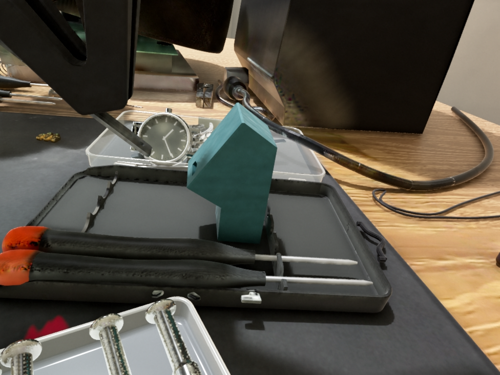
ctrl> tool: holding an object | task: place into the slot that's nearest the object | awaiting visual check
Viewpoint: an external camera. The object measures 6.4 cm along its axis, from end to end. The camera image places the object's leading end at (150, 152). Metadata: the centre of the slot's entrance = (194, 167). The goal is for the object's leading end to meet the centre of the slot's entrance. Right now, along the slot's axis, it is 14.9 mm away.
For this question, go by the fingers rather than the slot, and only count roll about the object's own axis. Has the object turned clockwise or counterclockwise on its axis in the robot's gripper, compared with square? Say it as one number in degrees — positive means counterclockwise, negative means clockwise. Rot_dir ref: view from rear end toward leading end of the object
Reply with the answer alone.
0
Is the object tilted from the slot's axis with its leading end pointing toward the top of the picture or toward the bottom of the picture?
down
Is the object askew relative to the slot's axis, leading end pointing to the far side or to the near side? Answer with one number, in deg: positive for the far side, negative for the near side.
2
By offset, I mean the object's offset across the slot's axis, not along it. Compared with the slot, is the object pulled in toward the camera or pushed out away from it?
Pushed out
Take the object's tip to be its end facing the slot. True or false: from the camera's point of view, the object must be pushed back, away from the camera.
False
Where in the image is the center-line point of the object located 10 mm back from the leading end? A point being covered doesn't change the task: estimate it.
(126, 134)
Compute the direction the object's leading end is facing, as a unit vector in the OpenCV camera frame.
[0.68, 0.56, 0.47]
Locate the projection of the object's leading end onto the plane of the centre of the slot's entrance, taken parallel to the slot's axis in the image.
(186, 174)
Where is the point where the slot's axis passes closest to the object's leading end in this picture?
(158, 144)
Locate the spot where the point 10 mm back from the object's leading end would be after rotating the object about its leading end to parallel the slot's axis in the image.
(124, 136)
